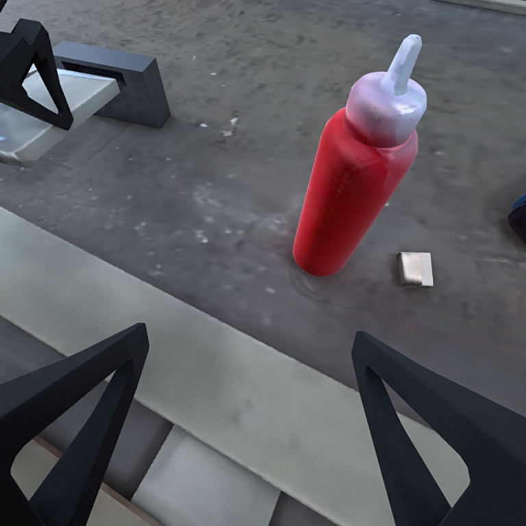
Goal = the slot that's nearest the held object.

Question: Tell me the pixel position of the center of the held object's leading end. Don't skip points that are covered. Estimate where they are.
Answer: (88, 79)
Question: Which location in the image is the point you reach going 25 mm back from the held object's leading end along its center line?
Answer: (75, 89)
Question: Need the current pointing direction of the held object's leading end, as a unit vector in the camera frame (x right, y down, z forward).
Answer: [0.24, -0.80, 0.55]
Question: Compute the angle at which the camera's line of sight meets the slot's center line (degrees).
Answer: 48.2
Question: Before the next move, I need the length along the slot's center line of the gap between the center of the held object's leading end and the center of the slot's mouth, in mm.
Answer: 13.2
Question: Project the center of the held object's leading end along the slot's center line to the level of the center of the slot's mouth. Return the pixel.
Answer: (94, 74)
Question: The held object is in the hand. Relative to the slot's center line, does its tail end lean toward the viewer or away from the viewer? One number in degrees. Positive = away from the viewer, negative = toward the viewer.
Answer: -2.9
